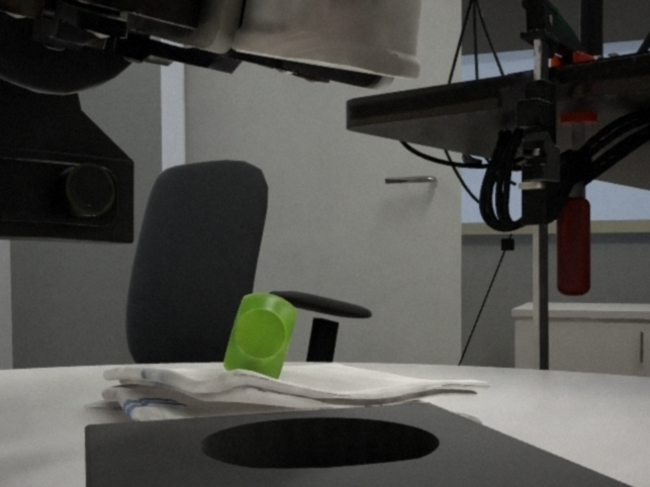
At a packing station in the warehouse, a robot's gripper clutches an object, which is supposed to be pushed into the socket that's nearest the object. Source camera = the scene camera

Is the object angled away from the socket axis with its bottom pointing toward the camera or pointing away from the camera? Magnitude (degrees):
Away, 13.0 deg
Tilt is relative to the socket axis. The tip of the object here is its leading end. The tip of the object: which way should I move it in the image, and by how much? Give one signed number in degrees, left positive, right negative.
-9.4°
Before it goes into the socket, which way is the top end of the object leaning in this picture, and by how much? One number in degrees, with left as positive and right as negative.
-9.4°
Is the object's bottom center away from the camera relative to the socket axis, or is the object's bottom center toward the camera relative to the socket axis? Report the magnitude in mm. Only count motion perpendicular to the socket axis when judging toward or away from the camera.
Away, 27.7 mm
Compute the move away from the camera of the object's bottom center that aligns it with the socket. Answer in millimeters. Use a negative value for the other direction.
-27.7
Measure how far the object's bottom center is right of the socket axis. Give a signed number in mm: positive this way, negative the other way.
0.1
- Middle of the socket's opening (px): [320, 440]
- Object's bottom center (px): [318, 65]
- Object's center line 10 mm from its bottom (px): [325, 18]
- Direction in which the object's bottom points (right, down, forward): [-0.17, 0.95, 0.25]
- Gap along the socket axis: 77.4 mm
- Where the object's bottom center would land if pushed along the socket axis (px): [320, 413]
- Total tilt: 16.0 deg
